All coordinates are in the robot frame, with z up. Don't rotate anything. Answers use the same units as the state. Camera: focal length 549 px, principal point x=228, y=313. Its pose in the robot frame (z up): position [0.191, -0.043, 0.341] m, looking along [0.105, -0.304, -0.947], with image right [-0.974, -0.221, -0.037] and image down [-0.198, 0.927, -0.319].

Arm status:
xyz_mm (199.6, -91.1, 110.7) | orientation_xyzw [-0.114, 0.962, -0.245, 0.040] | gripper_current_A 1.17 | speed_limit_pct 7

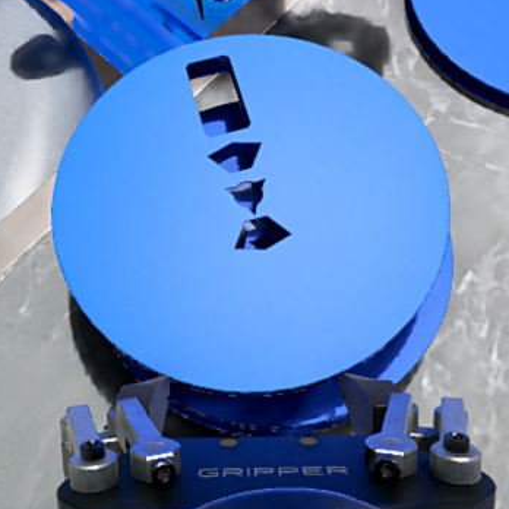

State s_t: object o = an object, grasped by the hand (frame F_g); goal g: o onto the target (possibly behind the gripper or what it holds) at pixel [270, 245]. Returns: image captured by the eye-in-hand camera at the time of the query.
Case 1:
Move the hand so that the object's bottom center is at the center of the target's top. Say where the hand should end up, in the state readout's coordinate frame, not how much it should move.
(186.8, -83.1, 90.9)
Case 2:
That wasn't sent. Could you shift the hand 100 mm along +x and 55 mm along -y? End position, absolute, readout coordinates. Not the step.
(299.6, -146.1, 110.7)
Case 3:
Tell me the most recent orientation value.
[-0.114, 0.962, -0.245, 0.040]
